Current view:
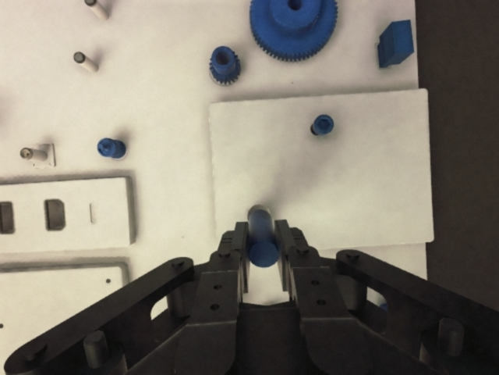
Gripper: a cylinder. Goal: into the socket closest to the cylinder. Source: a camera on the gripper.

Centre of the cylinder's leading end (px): (260, 220)
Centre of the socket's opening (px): (259, 216)
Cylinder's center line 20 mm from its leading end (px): (261, 231)

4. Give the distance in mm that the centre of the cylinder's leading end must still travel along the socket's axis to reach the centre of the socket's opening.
Hard to tell from nearly end-on: about 0 to 10 mm. A look from the side would help.
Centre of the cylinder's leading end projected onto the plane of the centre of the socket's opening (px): (260, 219)

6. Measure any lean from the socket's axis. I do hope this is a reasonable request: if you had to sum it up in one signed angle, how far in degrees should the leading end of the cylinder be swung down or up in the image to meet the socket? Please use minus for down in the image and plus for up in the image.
-13°

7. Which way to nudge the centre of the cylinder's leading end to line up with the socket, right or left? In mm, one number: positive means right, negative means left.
-0.8

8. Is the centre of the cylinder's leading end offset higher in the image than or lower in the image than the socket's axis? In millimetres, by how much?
Lower, 1.9 mm

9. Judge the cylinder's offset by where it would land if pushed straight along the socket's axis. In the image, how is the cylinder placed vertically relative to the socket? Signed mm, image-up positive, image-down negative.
-1.9 mm

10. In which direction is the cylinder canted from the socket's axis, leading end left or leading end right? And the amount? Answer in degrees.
Left, 1°

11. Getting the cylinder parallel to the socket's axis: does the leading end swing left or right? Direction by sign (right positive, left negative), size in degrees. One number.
1
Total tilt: 13°
